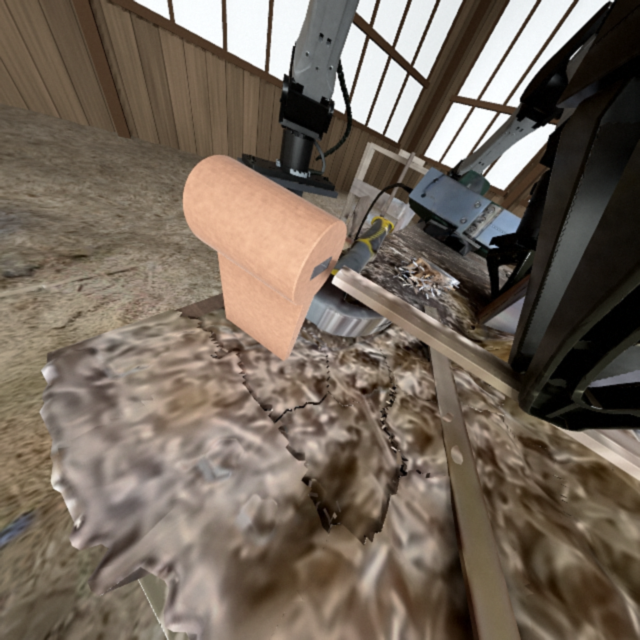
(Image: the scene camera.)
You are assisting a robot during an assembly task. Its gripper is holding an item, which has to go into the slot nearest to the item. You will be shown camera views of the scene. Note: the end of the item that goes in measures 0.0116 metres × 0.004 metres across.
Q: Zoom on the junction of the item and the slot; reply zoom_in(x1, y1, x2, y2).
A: zoom_in(270, 200, 430, 360)
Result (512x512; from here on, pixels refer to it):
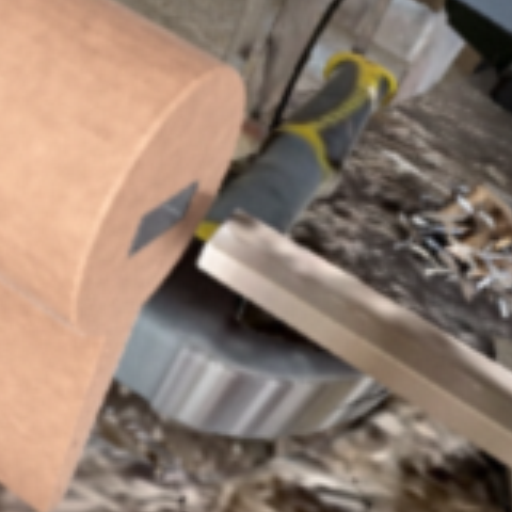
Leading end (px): [214, 234]
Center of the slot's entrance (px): [165, 217]
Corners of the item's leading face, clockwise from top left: [202, 237], [237, 206], [225, 230], [190, 263]
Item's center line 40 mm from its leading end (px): [498, 409]
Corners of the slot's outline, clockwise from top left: [145, 216], [194, 185], [181, 218], [133, 252]
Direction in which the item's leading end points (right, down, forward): [-0.82, -0.55, 0.13]
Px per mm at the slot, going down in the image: 7.9
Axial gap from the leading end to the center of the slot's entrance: 7 mm
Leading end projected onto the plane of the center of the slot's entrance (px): [169, 206]
